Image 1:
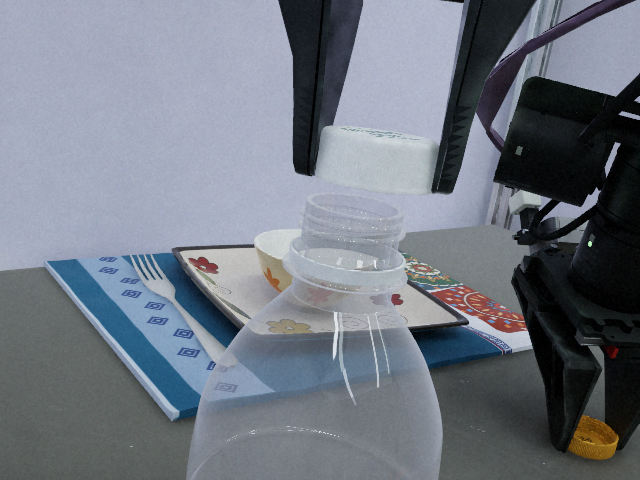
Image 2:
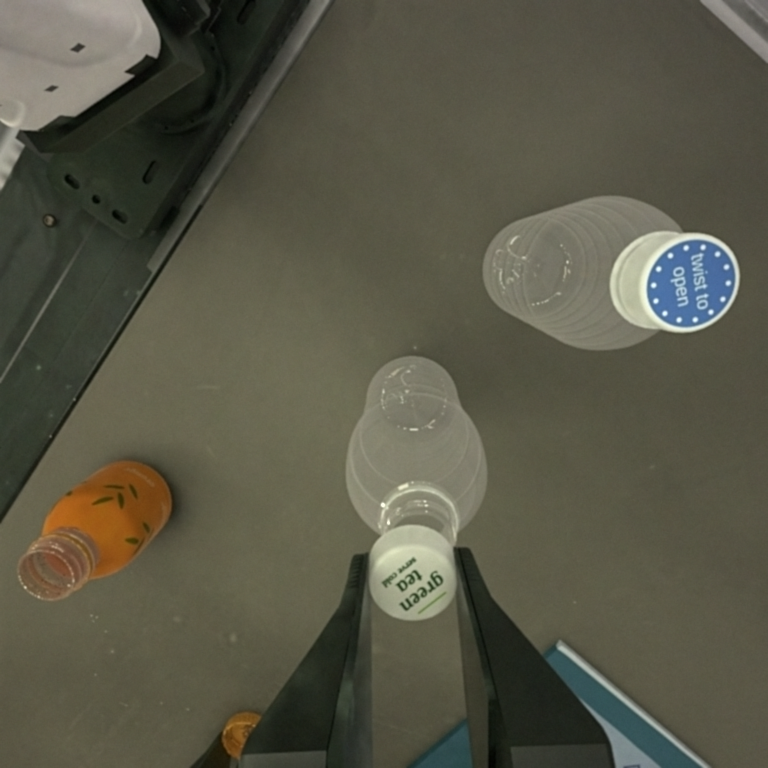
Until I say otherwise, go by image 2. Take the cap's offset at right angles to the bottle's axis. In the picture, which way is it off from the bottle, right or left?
left
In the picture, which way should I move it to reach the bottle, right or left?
right
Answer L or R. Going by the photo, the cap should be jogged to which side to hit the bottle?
R
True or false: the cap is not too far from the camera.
False
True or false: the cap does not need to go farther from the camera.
True
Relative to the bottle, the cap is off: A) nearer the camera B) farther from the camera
B
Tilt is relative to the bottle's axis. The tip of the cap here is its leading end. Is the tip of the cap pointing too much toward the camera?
Yes
